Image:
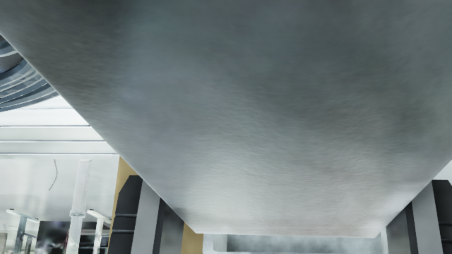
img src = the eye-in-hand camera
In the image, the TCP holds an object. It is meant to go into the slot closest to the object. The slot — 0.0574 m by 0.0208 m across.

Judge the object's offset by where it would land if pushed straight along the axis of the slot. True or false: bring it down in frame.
True
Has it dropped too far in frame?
No
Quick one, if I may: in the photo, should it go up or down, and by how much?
Down, 2.0 mm
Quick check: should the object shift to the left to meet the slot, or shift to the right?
It should shift to the right.
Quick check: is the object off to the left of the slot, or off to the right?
It's off to the left.
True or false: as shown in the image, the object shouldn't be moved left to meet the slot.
True
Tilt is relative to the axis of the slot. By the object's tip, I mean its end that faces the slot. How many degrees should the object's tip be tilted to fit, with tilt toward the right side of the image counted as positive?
4°
